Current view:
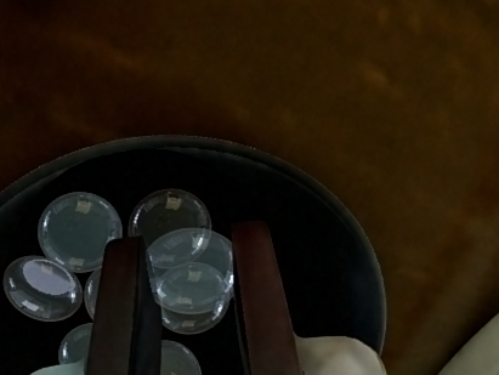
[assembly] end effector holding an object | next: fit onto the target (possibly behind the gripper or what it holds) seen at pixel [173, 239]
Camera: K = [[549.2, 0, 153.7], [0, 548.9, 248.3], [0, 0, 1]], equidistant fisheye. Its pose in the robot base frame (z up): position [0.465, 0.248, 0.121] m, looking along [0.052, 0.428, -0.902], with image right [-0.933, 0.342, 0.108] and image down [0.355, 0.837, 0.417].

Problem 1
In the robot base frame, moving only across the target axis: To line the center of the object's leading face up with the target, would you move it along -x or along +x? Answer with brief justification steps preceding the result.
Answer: Move right ≈ -2.0 mm, along [-1.00, 0.01, 0.00]
Move to the far side ≈ 2.2 mm, along [0.01, 1.00, 0.00]
x: -2.0 × -1.0 + 2.2 × 0.01 = 2.0 mm
=> +x

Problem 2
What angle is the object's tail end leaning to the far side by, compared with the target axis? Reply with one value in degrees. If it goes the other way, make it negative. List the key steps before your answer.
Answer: If it were straight, the object would be seen about 28° from end-on
It's seen about 41° from end-on
Its tail end leans 41 - 28 = 13° to the far side, so its leading end points to the near side
=> 13

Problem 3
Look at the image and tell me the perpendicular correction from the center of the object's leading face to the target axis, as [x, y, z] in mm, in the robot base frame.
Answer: [2.0, 2.2, 0.0]

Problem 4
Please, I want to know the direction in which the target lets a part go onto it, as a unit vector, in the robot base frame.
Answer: [0.00, 0.00, -1.00]

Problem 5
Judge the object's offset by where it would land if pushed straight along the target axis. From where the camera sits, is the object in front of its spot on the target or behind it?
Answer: in front

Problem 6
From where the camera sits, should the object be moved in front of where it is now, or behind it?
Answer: behind

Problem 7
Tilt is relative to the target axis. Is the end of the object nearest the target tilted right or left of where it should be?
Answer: right

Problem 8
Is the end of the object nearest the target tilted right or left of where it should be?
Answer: right

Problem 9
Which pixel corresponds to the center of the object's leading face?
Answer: (191, 260)

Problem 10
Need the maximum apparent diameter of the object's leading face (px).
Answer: 94 px

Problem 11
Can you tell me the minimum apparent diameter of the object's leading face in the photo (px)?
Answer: 71 px

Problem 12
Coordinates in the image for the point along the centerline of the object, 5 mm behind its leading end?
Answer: (192, 278)

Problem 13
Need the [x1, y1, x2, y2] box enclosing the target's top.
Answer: [147, 215, 199, 262]

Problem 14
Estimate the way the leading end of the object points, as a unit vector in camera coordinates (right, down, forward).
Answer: [0.03, -0.65, 0.76]

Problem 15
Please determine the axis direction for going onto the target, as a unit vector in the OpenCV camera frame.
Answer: [-0.11, -0.42, 0.90]

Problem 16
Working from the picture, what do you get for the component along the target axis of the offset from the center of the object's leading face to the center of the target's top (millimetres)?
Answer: 16.0 mm

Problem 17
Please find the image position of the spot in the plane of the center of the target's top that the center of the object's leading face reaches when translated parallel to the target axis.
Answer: (179, 227)

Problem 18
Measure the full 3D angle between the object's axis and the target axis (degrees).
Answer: 17°
